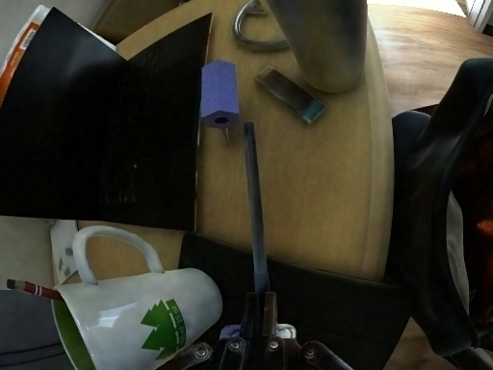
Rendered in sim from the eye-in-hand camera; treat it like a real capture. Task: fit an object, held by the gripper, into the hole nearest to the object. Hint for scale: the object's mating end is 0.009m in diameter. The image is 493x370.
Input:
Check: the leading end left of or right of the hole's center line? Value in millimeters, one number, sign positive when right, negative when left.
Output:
21
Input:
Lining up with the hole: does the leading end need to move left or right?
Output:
left
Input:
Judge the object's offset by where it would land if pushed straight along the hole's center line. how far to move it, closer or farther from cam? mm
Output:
farther, 12 mm
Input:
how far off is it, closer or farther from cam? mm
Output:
closer, 12 mm
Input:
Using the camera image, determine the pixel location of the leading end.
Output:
[248, 123]
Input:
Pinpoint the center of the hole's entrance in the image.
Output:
[221, 120]
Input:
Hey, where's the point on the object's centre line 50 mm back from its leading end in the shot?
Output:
[254, 187]
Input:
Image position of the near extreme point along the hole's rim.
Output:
[220, 117]
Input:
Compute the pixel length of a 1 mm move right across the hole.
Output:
1.2
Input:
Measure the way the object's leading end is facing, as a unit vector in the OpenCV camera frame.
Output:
[-0.08, -0.98, 0.18]
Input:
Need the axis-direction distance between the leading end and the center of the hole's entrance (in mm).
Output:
11 mm
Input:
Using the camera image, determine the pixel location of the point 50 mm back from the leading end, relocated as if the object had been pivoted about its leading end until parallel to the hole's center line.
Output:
[254, 187]
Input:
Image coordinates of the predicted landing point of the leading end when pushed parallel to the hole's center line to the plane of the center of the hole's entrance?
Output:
[246, 111]
